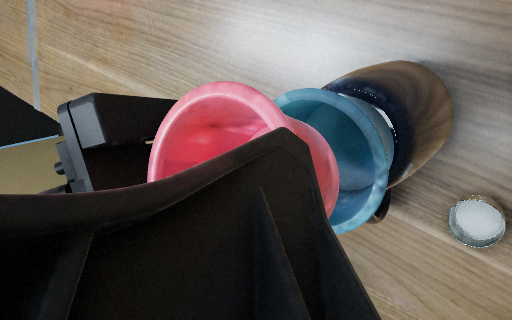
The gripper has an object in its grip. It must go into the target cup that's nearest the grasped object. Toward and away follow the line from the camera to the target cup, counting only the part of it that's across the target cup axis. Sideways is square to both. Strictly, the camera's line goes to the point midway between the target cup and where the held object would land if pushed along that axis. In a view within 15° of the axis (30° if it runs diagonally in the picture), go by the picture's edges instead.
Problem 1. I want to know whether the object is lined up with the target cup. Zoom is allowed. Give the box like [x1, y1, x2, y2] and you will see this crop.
[200, 30, 490, 320]
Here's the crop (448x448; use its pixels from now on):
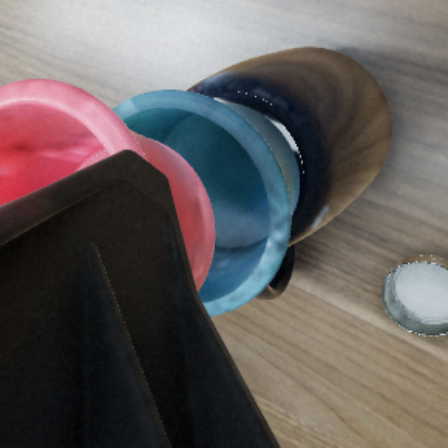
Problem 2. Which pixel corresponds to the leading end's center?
(129, 231)
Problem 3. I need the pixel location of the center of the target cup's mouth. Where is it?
(169, 209)
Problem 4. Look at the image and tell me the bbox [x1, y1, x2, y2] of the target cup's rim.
[86, 108, 269, 303]
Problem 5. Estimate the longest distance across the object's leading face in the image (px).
188
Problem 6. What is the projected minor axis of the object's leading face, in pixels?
159
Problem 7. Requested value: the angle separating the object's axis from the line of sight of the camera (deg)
32
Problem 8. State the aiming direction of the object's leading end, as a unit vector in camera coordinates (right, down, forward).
[0.59, 0.00, 0.81]
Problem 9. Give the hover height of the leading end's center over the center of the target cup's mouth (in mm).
29.4
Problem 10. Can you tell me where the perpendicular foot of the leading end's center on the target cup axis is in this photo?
(123, 236)
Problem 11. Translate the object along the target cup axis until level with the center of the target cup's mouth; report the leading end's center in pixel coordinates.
(176, 205)
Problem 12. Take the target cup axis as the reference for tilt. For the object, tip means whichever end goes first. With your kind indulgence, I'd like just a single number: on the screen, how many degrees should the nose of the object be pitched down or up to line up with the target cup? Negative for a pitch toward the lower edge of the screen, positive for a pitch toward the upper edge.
+13°
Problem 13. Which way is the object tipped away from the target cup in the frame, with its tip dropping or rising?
dropping
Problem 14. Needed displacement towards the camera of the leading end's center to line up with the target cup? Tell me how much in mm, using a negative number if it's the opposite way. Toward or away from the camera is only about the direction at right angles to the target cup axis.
-2.8
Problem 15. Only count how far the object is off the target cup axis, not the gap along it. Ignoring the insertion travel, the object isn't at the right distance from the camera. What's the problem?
It's too close to the camera.
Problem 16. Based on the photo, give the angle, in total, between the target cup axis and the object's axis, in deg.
15
